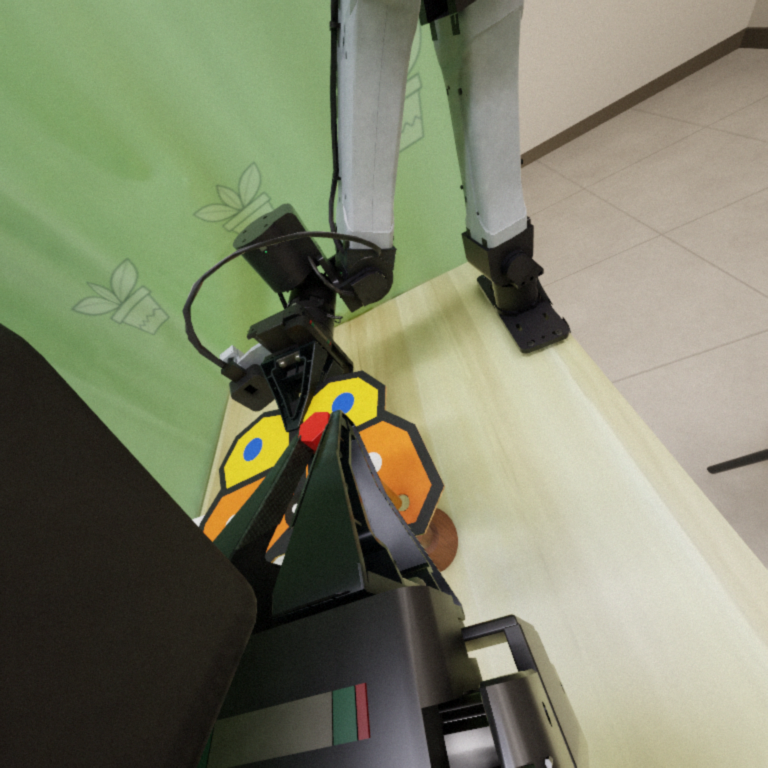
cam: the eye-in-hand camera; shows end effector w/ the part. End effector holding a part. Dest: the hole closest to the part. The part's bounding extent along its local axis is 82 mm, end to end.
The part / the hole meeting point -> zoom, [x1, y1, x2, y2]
[340, 460, 440, 560]
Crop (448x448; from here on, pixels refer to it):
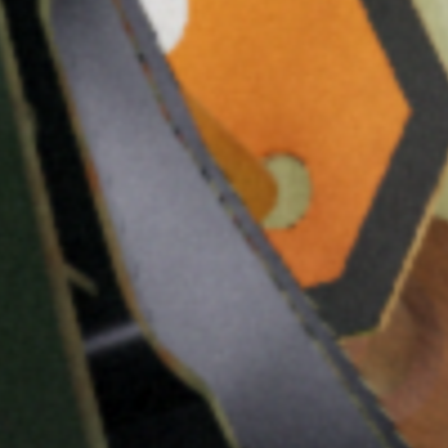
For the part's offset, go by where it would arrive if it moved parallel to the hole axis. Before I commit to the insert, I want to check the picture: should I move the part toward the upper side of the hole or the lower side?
Move it toward the upper side in the picture.
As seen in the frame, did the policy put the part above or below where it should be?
Below
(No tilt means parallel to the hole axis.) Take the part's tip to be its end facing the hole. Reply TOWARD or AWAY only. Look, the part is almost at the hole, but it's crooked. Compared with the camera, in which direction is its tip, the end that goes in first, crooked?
TOWARD
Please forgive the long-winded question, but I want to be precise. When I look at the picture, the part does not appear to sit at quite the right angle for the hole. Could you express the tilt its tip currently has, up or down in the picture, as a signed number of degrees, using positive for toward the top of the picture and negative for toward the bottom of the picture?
-9°
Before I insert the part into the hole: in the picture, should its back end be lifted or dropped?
Dropped
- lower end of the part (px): (255, 200)
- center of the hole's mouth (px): (276, 190)
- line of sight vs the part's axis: 35 deg
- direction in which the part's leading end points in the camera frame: [0.46, 0.66, 0.59]
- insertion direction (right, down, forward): [0.43, 0.52, 0.74]
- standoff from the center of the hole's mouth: 3.8 mm
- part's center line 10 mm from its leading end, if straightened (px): (225, 184)
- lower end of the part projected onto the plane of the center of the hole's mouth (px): (266, 205)
